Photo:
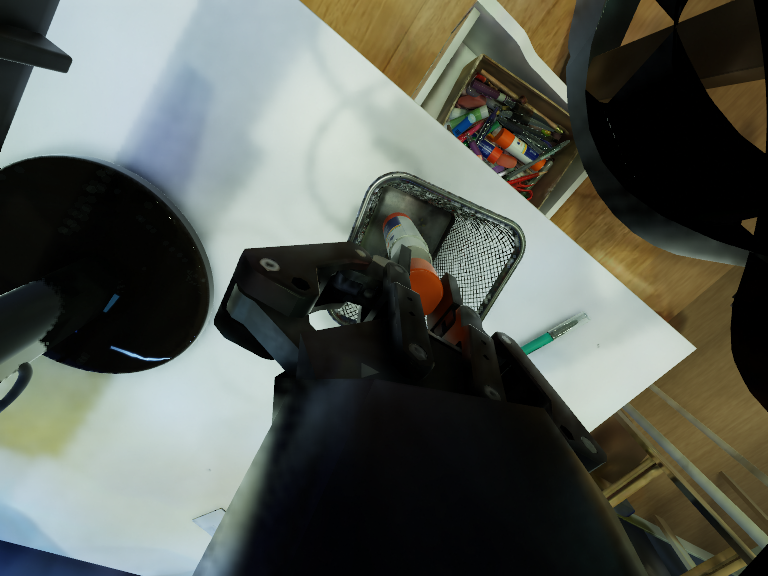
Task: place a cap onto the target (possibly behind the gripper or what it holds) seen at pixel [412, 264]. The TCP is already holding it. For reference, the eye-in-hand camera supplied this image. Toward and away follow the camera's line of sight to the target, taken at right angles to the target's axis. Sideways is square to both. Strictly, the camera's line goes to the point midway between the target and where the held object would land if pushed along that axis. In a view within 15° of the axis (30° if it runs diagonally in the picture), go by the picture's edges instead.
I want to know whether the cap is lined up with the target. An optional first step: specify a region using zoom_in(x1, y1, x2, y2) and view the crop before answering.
zoom_in(360, 230, 470, 340)
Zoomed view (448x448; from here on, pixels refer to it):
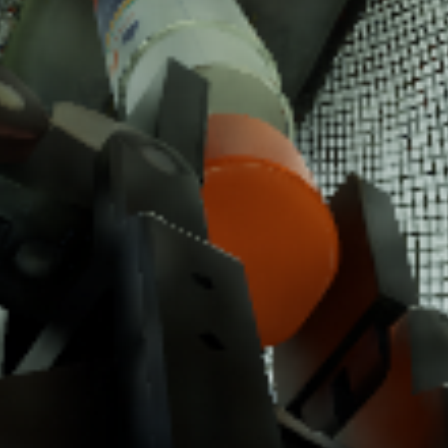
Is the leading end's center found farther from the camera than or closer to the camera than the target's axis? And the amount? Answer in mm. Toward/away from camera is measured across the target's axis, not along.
6.8 mm farther
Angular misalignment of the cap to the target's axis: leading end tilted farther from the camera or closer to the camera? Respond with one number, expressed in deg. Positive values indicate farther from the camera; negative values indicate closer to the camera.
7
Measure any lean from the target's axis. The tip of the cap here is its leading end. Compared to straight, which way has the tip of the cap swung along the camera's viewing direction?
Away from the camera
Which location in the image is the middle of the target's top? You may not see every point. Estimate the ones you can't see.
(215, 140)
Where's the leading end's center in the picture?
(219, 203)
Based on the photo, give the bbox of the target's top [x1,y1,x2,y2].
[135, 62, 294, 214]
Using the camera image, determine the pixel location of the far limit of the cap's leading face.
(251, 285)
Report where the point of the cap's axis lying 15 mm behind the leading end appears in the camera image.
(228, 235)
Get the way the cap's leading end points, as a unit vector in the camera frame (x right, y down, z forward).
[0.01, -0.31, 0.95]
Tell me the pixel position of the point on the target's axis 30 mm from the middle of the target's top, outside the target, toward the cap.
(248, 219)
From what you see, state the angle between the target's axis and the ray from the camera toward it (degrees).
22
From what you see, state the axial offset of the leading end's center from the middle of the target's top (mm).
6.9
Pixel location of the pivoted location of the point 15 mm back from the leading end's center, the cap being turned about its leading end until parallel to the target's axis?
(235, 246)
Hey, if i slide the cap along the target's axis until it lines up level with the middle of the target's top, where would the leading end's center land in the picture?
(213, 186)
